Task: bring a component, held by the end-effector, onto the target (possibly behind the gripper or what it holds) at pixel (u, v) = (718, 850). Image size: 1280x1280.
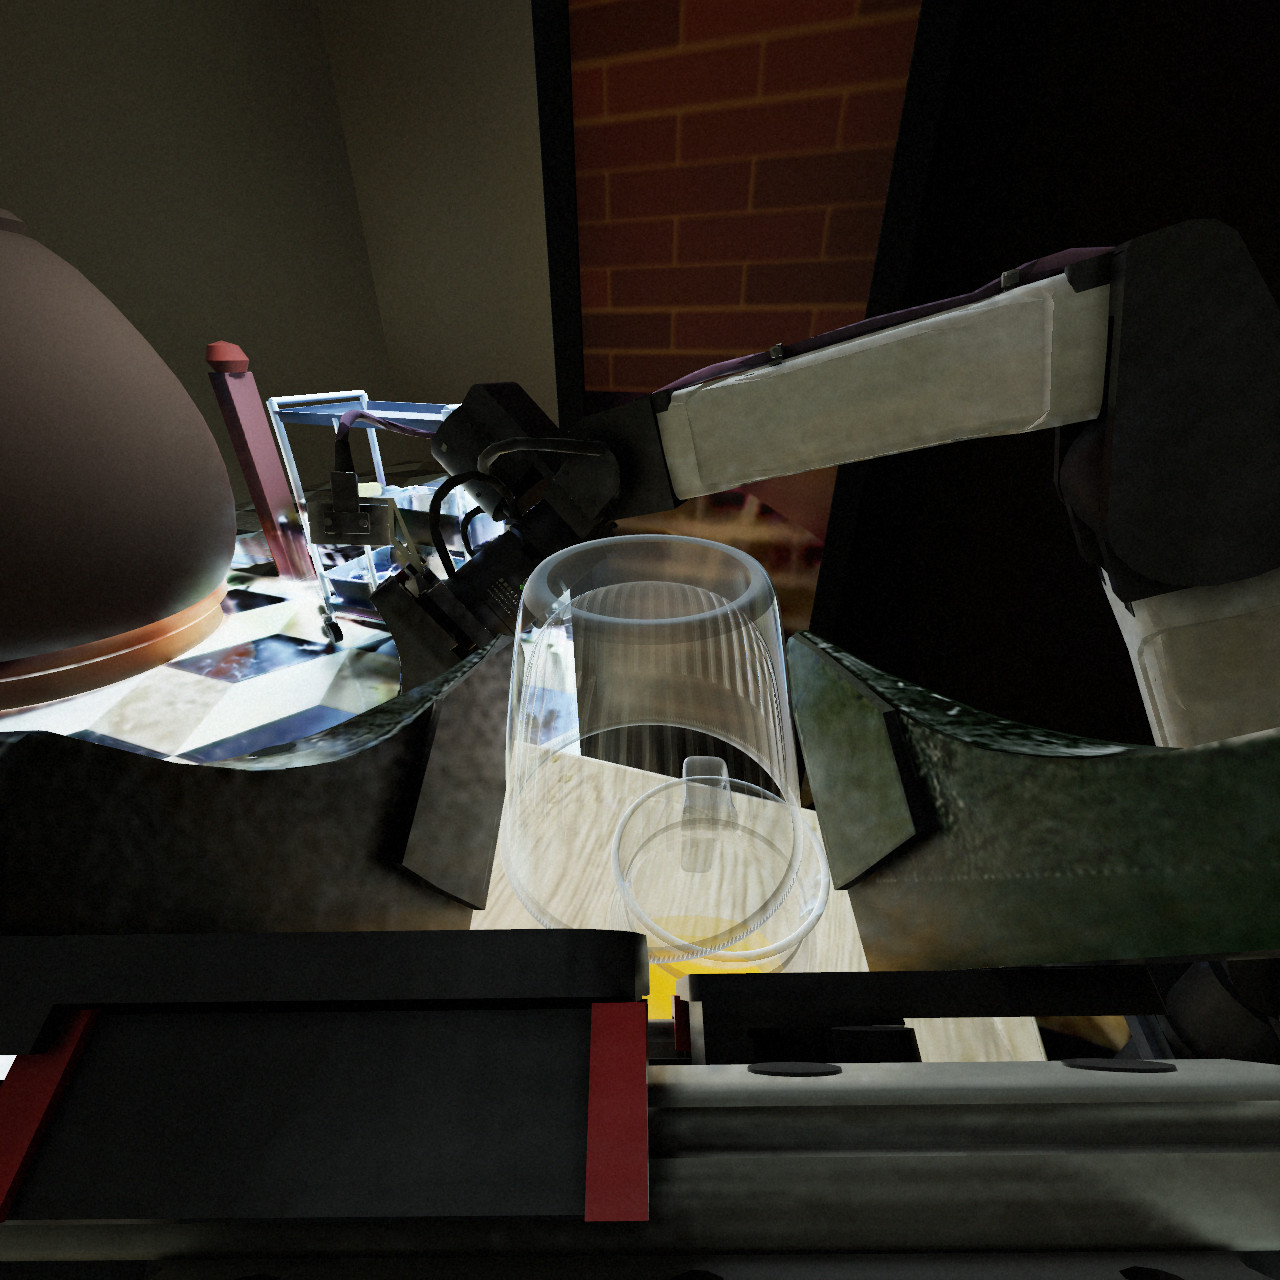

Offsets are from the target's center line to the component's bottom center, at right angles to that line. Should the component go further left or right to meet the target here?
right
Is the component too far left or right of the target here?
left
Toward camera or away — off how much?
16.5 mm toward the camera.
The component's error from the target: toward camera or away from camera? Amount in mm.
Toward camera, 16.5 mm.
